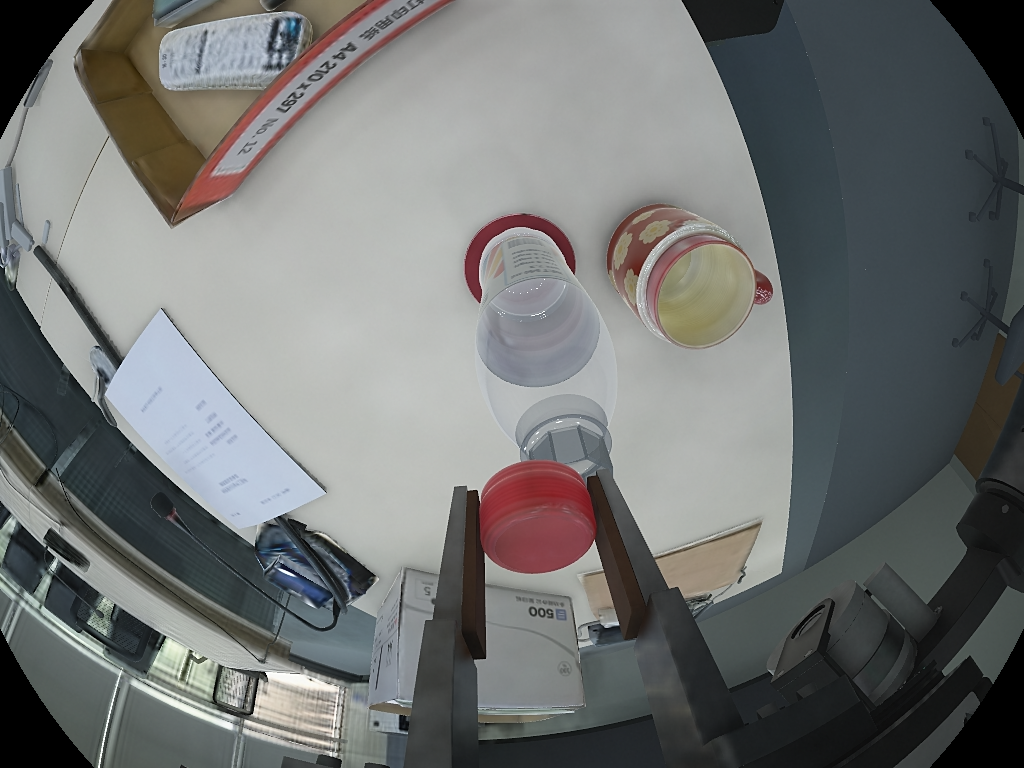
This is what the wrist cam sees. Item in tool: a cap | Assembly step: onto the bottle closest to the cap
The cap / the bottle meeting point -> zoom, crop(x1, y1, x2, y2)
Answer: crop(380, 350, 670, 640)
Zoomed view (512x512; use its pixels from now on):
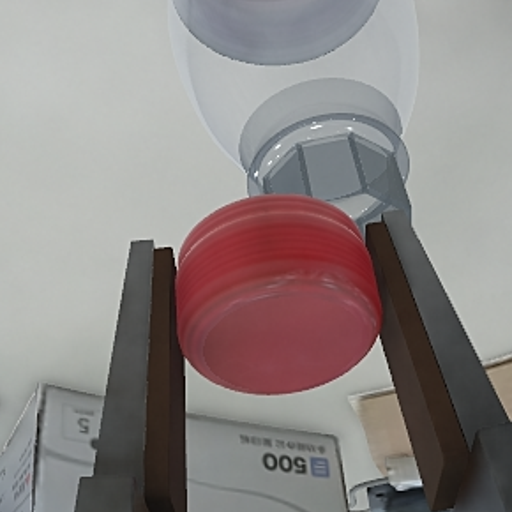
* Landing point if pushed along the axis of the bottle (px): (268, 240)
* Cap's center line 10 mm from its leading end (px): (277, 307)
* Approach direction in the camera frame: [-0.06, -0.57, 0.82]
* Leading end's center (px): (271, 262)
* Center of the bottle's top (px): (343, 240)
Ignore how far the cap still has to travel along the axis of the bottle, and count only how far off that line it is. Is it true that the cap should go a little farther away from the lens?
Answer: Yes
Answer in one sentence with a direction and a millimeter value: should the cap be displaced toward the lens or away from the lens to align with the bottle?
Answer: It should be displaced 3.7 mm away from the lens.
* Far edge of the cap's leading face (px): (285, 319)
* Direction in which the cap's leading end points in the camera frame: [-0.06, -0.48, 0.87]
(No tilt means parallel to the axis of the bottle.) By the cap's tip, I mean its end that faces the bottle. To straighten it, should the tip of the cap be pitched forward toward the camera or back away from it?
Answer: The tip should be pitched forward toward the camera.
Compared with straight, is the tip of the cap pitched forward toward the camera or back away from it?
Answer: The tip is pitched back away from the camera.
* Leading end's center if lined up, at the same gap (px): (348, 262)
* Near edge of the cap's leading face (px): (255, 193)
